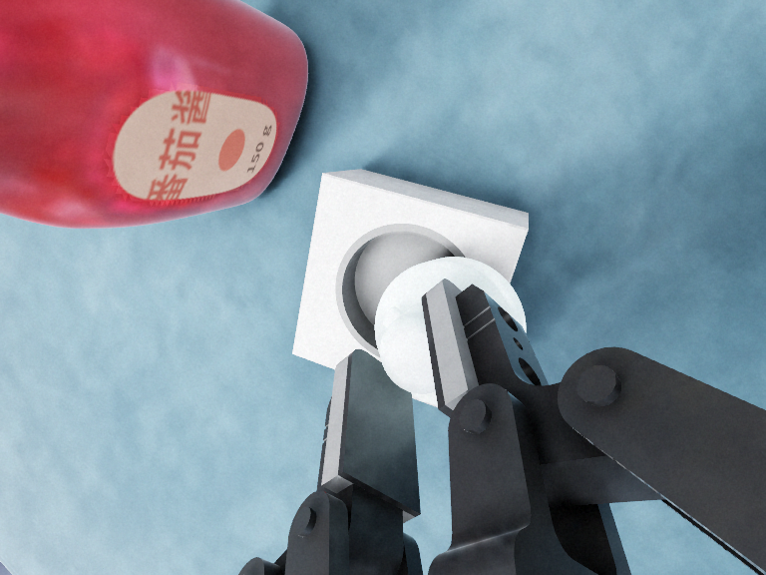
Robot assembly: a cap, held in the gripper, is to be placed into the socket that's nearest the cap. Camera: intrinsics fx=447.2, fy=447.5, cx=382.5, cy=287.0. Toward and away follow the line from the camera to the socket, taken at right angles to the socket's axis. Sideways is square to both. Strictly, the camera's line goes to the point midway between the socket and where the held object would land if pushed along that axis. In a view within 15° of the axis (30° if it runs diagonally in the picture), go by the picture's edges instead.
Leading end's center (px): (455, 324)
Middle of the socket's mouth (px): (404, 297)
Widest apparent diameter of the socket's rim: 133 px
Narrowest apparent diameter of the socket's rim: 122 px
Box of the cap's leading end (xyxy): [393, 256, 526, 390]
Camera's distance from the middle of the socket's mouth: 14.7 cm
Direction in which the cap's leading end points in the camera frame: [0.42, -0.14, 0.90]
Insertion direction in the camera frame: [0.29, -0.28, 0.91]
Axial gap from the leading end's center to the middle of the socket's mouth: 0.6 cm
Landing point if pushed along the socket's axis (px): (458, 318)
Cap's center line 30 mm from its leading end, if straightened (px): (437, 367)
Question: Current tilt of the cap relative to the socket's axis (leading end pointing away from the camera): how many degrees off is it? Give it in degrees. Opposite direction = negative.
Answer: 3
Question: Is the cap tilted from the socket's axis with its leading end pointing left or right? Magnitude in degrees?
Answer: Right, 10 degrees
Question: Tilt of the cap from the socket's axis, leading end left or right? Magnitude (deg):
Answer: Right, 10 degrees
